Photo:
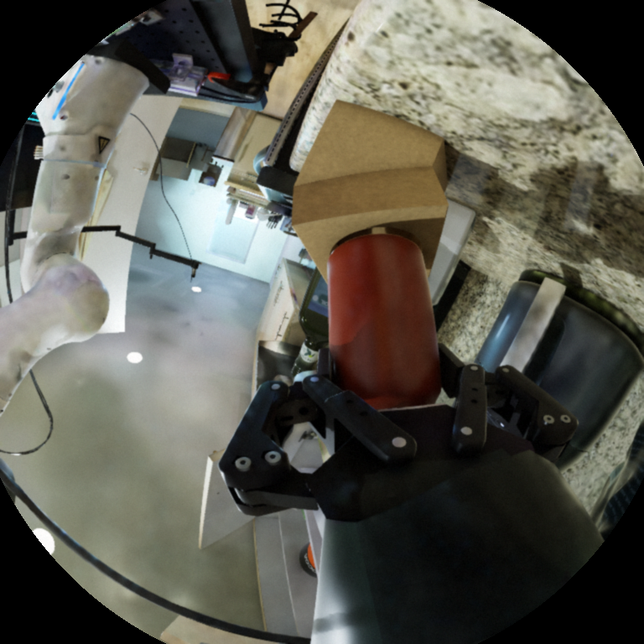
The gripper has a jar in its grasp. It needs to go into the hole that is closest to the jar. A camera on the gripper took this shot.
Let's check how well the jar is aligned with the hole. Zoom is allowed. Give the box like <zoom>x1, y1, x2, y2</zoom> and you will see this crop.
<zoom>220, 180, 510, 470</zoom>
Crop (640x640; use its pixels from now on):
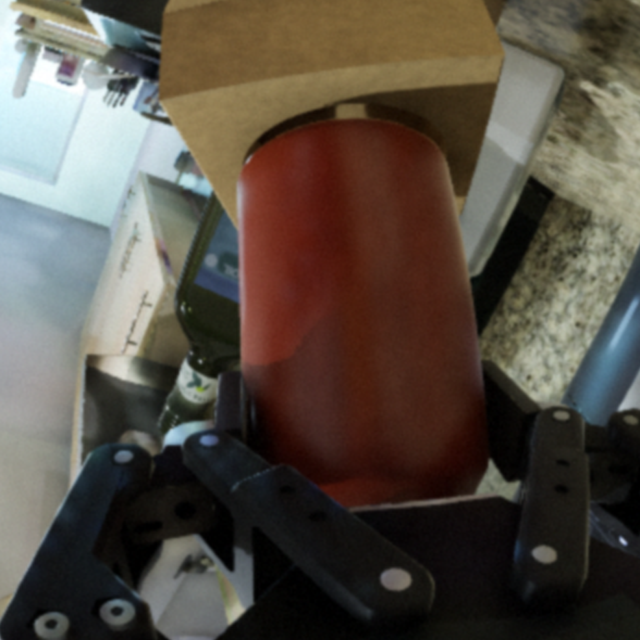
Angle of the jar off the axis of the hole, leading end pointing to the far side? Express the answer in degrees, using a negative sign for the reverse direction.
1
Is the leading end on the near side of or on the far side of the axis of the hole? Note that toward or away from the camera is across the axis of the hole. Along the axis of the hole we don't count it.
near side
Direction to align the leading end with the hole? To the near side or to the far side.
far side
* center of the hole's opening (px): (345, 166)
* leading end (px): (342, 174)
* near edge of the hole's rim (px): (336, 105)
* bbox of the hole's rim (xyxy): [242, 103, 446, 212]
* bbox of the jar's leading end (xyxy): [241, 114, 440, 219]
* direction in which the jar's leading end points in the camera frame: [-0.02, -0.96, 0.29]
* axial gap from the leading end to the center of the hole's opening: 6 mm
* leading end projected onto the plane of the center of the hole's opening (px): (340, 160)
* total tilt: 1°
